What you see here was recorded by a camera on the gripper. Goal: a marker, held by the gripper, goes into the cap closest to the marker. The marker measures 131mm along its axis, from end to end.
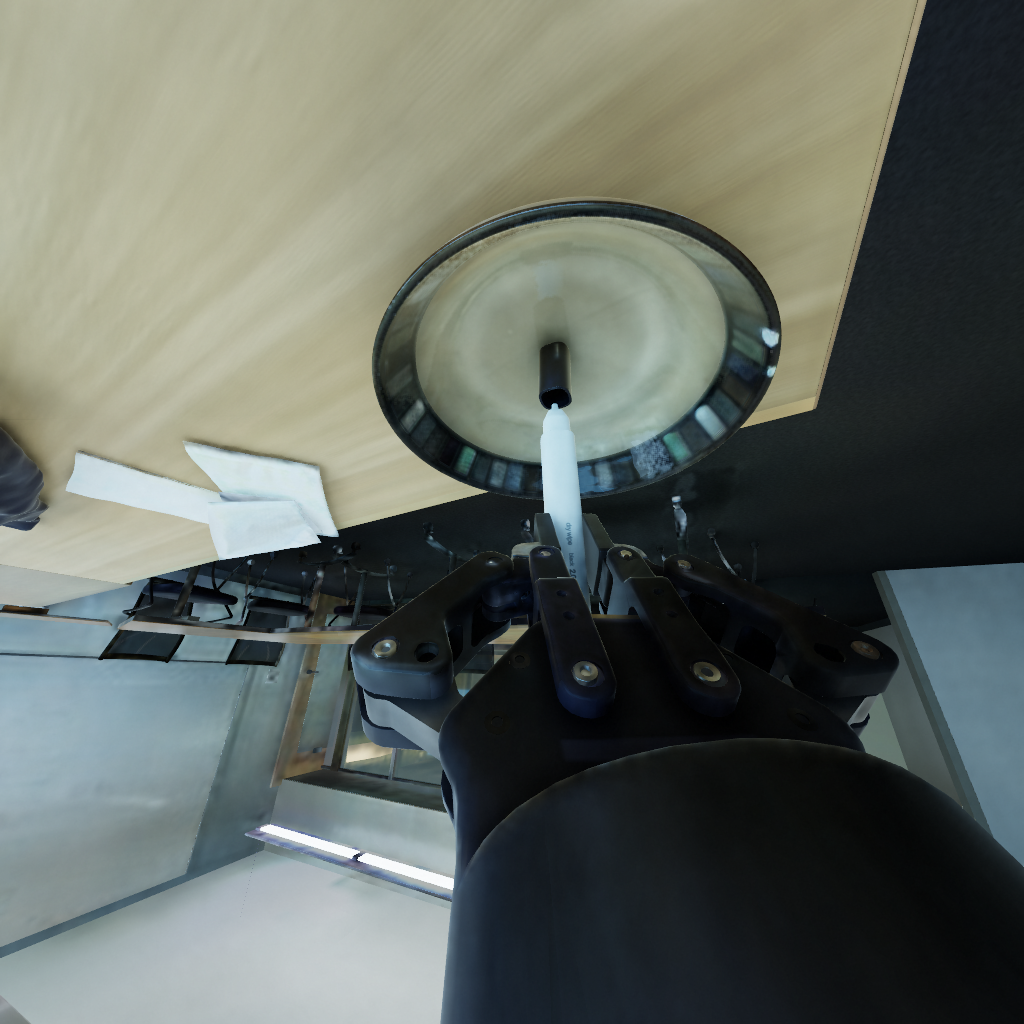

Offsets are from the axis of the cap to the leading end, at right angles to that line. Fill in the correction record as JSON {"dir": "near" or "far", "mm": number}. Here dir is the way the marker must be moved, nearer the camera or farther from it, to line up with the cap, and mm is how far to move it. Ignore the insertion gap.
{"dir": "near", "mm": 2}

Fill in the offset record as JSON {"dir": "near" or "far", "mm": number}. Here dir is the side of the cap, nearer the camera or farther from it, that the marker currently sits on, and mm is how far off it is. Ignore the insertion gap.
{"dir": "far", "mm": 2}

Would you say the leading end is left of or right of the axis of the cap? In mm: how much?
1 mm left

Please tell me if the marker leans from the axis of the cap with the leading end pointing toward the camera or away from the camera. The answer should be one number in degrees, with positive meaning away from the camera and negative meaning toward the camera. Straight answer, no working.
1

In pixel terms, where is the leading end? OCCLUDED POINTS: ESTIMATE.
(554, 404)

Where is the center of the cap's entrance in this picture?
(555, 398)

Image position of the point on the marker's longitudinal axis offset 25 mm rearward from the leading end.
(557, 440)

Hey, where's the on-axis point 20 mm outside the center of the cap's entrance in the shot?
(556, 427)

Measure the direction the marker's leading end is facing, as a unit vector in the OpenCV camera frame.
[-0.01, -0.90, 0.43]

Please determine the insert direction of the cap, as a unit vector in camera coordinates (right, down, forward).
[0.03, -0.91, 0.41]

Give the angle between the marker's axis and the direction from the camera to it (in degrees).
48
